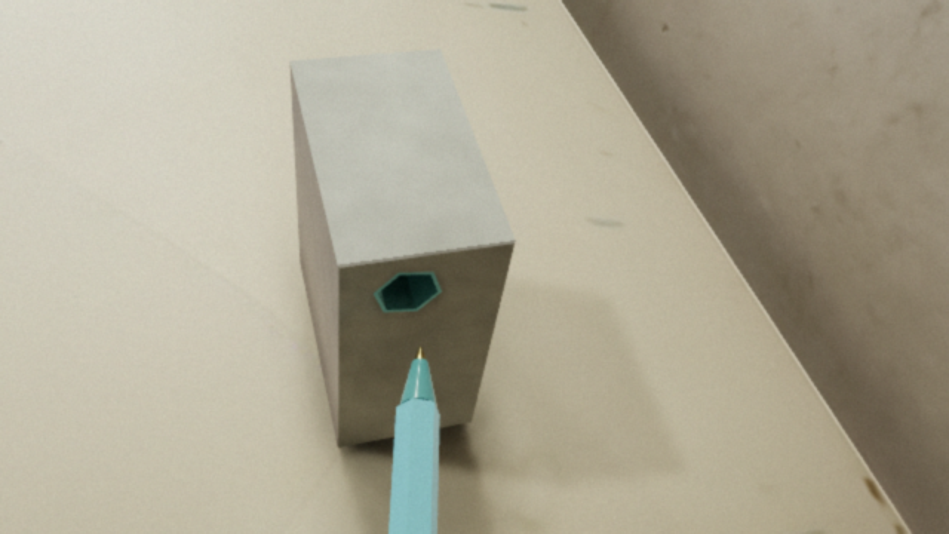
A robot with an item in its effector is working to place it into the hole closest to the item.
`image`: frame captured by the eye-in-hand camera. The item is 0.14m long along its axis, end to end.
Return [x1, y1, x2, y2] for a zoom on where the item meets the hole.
[190, 164, 560, 534]
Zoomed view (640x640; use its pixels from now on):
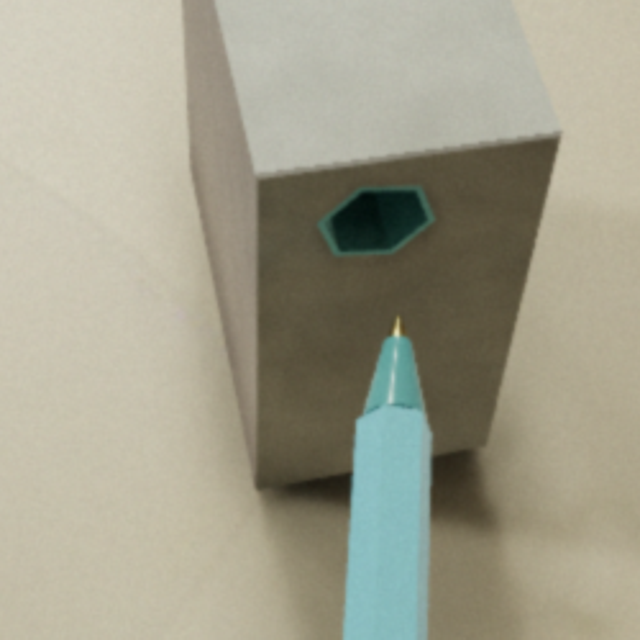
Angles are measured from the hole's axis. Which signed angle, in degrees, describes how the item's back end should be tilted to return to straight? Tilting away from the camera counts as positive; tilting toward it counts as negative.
+7°
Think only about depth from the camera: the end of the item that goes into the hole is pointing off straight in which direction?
Away from the camera
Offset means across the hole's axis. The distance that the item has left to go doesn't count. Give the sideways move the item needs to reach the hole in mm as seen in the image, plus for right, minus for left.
+0.6 mm
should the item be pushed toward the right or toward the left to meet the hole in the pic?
toward the right
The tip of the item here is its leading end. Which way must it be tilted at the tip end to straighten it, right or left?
left
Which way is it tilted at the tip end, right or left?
right
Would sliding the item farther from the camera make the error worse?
No
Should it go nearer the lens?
No
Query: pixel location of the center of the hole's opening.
(377, 221)
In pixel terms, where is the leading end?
(398, 317)
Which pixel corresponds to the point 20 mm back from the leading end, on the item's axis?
(392, 477)
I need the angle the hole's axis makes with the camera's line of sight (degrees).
55°
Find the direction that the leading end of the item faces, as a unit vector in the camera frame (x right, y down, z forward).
[-0.01, -0.74, 0.68]
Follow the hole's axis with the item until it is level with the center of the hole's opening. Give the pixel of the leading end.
(364, 199)
